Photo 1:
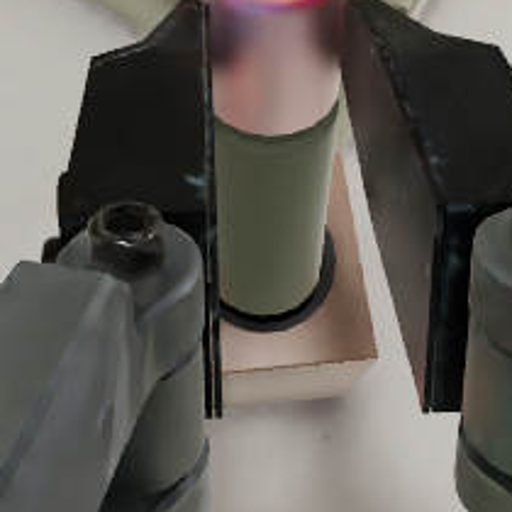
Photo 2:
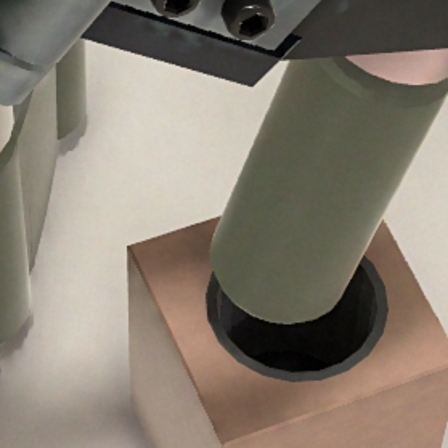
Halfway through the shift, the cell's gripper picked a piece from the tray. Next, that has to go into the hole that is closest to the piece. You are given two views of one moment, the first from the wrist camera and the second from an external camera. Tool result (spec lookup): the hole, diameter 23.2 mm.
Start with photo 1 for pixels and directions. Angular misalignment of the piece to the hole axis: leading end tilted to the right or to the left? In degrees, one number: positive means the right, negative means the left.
1.3
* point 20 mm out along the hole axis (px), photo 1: [269, 224]
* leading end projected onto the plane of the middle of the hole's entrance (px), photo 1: [259, 277]
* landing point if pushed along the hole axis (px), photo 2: [270, 304]
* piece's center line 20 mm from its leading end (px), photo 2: [316, 183]
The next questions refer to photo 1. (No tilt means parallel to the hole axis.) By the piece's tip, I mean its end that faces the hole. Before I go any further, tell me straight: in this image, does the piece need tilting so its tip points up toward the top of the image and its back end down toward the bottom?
Yes
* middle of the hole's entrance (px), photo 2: [297, 302]
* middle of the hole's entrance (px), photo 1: [262, 256]
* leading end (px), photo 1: [261, 266]
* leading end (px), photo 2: [273, 273]
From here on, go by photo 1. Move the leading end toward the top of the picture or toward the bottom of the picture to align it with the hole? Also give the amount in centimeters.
0.38 cm up
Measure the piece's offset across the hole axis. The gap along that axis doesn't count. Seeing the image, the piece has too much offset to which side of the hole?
The left
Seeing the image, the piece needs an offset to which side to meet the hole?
The right
